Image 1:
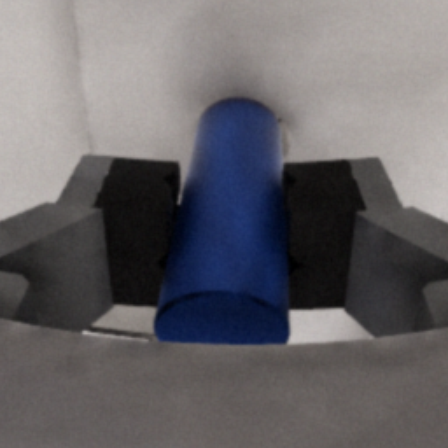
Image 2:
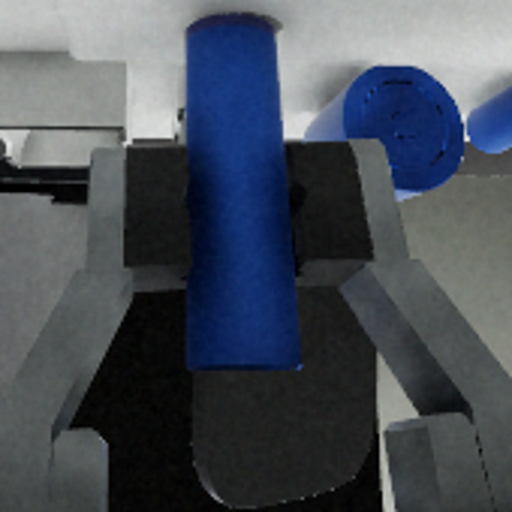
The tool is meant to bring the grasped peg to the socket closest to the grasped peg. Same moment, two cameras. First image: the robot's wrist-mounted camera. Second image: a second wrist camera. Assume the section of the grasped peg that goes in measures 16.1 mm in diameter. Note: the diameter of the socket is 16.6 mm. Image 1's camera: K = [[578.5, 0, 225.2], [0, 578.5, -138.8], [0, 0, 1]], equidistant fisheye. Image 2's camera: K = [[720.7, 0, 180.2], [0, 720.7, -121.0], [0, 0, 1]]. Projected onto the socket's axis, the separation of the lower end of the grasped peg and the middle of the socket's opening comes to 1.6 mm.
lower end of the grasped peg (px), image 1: [238, 132]
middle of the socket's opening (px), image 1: [246, 141]
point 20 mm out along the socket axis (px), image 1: [243, 210]
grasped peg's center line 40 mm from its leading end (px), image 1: [227, 279]
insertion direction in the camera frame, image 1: [0.06, -0.16, 0.99]
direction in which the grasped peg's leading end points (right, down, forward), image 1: [0.06, -0.07, 1.00]
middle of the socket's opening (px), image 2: [236, 28]
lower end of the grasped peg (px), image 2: [229, 30]
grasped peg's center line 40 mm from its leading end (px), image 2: [242, 288]
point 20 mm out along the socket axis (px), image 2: [240, 143]
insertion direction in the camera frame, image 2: [0.00, -0.87, 0.50]
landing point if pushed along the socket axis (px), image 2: [229, 22]
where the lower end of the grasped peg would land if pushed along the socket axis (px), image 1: [238, 127]
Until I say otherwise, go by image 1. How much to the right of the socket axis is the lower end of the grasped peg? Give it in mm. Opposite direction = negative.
-1.7
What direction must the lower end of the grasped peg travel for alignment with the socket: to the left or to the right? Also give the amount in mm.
right, 1.7 mm
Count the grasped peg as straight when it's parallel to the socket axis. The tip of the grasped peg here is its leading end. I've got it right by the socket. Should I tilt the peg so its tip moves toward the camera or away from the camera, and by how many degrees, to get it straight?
Tip toward the camera, 5°
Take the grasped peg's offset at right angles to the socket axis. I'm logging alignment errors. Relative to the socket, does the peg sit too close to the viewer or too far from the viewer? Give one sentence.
It sits too close to the viewer.
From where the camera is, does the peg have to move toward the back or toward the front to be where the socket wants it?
back
